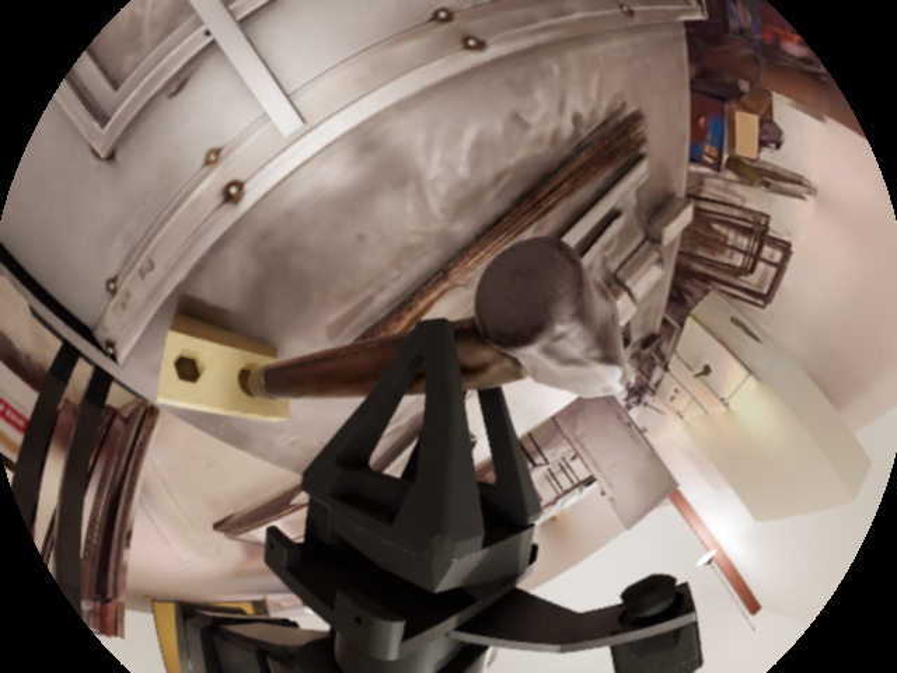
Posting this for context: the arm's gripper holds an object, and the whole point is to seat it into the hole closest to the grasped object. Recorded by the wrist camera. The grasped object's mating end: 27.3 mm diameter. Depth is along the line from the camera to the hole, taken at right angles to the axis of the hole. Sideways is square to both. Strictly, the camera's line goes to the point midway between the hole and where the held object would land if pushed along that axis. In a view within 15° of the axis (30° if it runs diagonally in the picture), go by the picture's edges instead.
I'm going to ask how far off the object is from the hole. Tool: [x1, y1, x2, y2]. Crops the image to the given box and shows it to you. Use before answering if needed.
[200, 300, 350, 450]
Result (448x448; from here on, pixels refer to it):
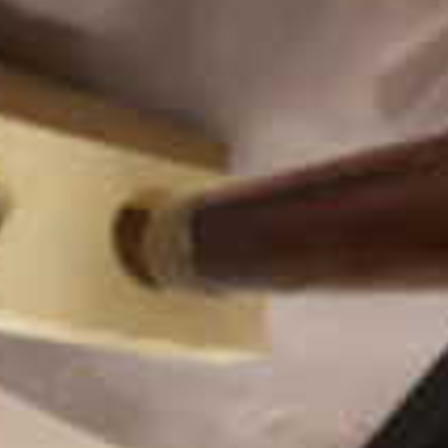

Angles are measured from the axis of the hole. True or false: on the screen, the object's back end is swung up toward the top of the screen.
False

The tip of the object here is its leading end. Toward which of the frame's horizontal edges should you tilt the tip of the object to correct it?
Toward the bottom edge

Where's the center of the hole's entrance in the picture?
(158, 237)

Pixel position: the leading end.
(183, 248)

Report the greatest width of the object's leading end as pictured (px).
94 px

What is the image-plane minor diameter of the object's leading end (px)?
81 px

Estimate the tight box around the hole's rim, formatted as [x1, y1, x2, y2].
[111, 187, 203, 289]

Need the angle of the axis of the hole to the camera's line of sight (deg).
22 degrees

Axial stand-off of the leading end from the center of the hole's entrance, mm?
Unclear from this far: probably 0 to 28 mm. A closer look would help.

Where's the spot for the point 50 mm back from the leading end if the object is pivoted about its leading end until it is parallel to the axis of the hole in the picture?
(255, 212)

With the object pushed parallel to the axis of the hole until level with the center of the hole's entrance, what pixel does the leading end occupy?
(161, 258)
